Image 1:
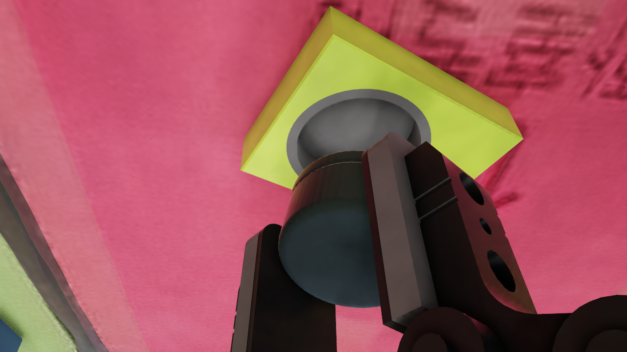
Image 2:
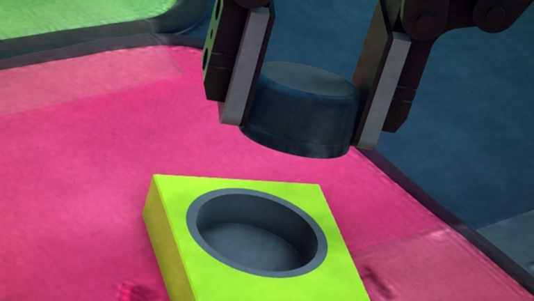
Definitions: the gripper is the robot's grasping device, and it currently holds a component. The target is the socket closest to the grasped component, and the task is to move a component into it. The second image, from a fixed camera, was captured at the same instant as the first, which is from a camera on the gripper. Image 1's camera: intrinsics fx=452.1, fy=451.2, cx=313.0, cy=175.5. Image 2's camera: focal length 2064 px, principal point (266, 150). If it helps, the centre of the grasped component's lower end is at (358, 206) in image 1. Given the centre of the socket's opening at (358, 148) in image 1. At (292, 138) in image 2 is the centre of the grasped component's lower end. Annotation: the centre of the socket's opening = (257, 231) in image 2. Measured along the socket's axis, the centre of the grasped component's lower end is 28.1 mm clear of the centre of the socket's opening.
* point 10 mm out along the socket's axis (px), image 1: (361, 173)
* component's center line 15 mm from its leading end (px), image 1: (352, 253)
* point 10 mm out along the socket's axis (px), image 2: (265, 203)
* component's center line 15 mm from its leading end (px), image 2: (305, 87)
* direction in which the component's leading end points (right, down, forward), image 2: [-0.22, 0.93, 0.30]
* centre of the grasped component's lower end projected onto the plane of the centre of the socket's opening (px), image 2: (267, 218)
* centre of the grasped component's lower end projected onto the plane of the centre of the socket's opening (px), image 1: (349, 128)

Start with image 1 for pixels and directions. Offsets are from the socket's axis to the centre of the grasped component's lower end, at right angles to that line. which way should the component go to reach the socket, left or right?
right

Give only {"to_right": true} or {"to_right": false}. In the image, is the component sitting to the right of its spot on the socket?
{"to_right": false}

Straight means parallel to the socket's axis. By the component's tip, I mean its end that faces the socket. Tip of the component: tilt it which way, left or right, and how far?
9° to the left

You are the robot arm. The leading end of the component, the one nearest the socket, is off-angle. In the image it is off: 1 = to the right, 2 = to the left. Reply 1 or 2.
1

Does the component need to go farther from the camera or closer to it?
Farther from the camera, by 7.9 mm.

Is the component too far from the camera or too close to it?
Too close to the camera, by 7.9 mm.

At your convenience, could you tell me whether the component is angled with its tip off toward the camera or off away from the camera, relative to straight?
Away

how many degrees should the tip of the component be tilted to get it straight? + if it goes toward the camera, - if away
+12°
